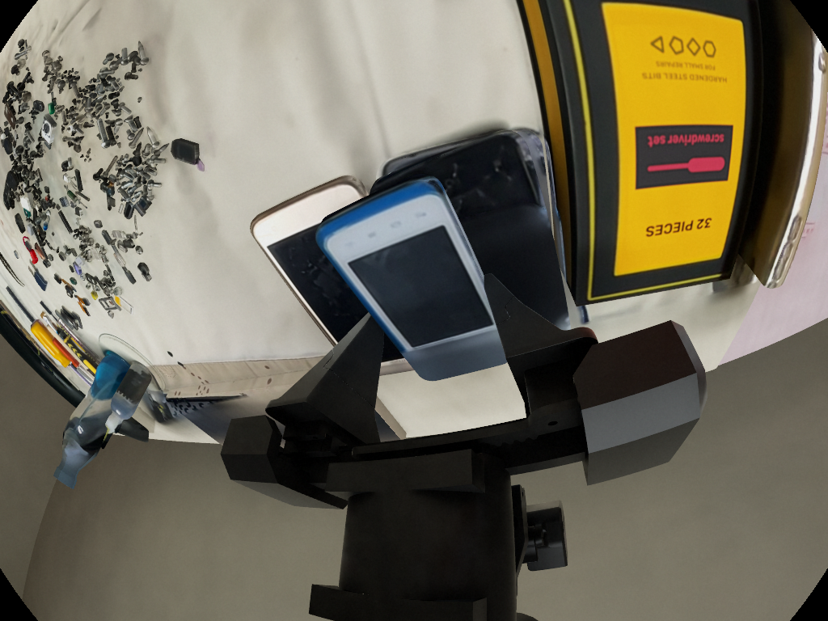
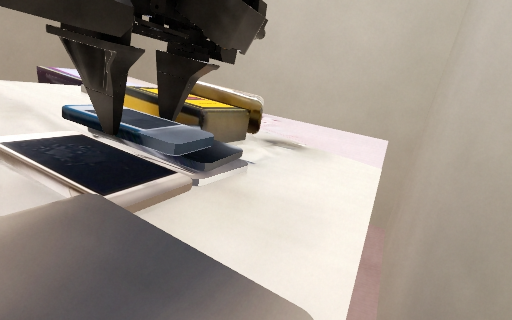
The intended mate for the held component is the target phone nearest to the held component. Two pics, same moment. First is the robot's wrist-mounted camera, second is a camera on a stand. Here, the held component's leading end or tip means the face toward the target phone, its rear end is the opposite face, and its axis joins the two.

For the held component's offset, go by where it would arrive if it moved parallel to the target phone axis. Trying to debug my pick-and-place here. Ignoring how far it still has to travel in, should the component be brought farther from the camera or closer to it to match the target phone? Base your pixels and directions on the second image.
Farther
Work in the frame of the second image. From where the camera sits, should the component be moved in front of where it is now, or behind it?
behind
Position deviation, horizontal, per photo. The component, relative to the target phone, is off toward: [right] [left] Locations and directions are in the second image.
Left
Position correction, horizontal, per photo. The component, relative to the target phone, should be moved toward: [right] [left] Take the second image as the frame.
Right
